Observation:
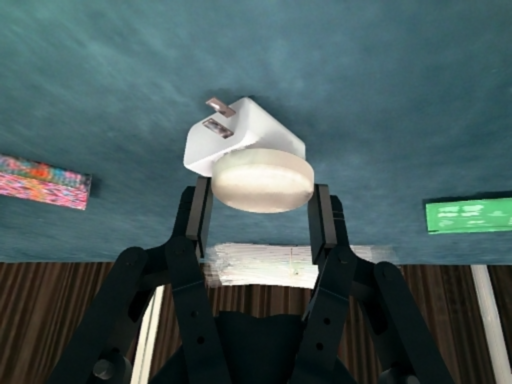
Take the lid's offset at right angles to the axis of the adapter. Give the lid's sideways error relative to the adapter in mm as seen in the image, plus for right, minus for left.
+10 mm
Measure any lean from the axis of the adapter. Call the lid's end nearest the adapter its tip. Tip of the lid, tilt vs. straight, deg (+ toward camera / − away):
-2°
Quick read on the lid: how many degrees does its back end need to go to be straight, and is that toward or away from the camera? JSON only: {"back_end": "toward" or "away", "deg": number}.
{"back_end": "away", "deg": 2}
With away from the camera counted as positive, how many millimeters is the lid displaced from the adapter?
-6 mm
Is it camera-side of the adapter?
Yes.
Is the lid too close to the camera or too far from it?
Too close
